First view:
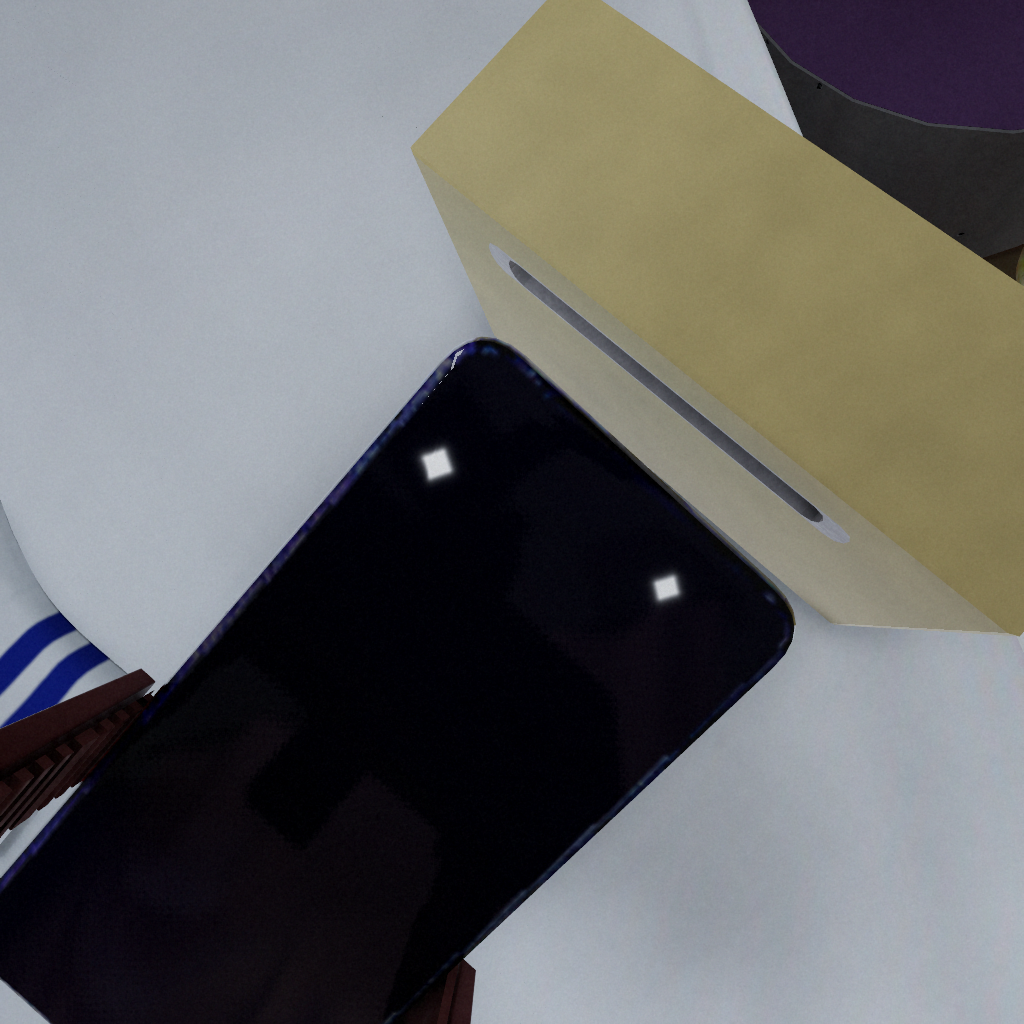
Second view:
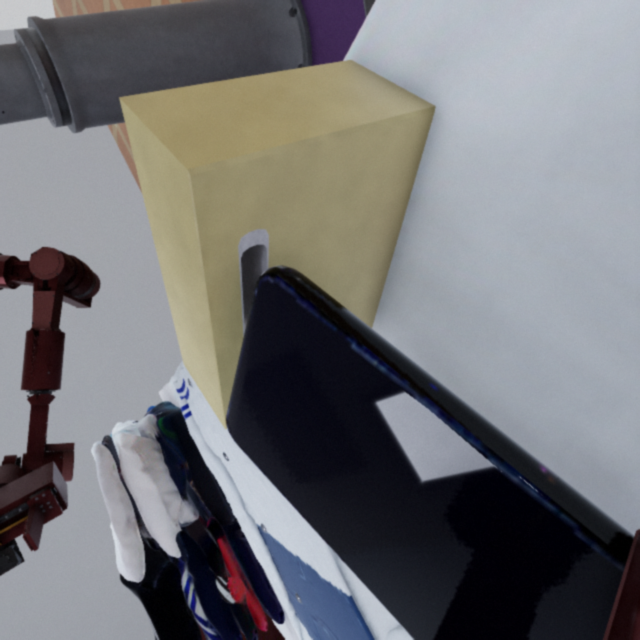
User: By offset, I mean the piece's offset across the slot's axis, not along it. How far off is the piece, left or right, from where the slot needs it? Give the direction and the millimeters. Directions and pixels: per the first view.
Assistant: 9.2 mm right
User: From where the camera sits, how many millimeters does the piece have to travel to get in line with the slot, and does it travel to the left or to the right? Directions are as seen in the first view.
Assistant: 9.2 mm, to the left
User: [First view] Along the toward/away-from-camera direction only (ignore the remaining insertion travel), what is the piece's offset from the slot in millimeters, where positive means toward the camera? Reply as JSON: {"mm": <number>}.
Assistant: {"mm": 14.1}
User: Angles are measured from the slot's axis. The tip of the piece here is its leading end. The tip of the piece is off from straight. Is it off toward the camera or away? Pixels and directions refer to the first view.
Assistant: toward
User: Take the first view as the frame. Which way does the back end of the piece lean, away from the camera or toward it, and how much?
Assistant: Away from the camera, 9 degrees.
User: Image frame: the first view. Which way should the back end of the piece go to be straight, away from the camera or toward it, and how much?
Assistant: Toward the camera, 9 degrees.
